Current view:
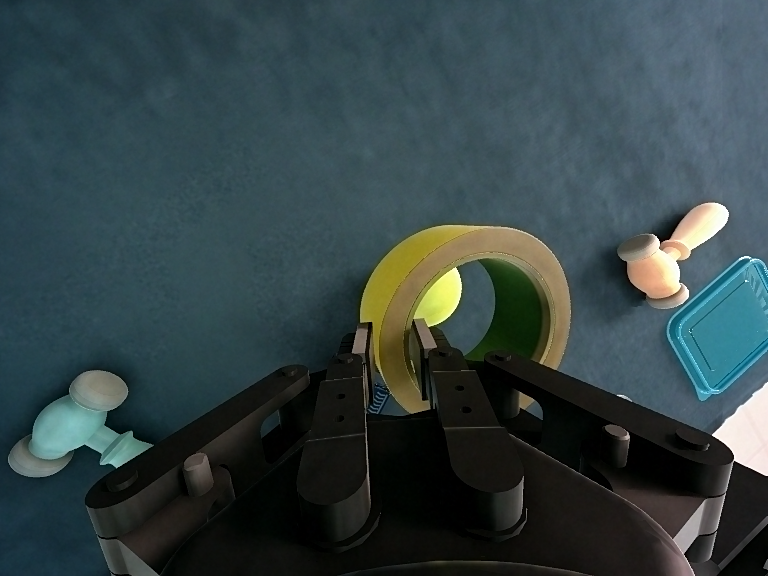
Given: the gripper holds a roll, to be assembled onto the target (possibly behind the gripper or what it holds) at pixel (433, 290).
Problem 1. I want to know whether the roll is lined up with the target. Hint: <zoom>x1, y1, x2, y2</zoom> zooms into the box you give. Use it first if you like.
<zoom>290, 210, 530, 450</zoom>
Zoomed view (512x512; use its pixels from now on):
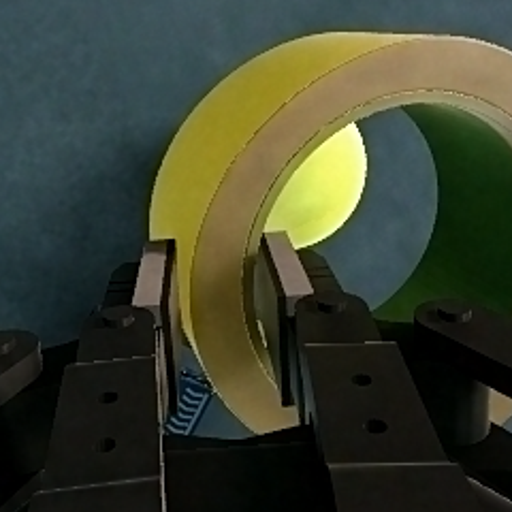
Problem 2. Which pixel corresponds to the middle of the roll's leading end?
(323, 209)
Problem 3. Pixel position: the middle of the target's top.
(306, 171)
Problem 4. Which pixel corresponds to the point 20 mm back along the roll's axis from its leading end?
(354, 229)
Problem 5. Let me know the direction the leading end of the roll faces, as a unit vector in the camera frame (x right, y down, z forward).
[-0.24, -0.20, 0.95]
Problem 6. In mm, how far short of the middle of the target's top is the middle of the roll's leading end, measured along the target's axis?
31.2 mm
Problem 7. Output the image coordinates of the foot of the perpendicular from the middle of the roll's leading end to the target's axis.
(341, 179)
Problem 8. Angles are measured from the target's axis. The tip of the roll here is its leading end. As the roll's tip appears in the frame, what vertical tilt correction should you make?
Tip tilted down
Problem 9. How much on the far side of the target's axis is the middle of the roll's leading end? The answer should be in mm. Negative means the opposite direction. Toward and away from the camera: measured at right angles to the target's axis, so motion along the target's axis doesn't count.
-2.8
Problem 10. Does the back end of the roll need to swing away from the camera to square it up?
No
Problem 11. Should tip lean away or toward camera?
away
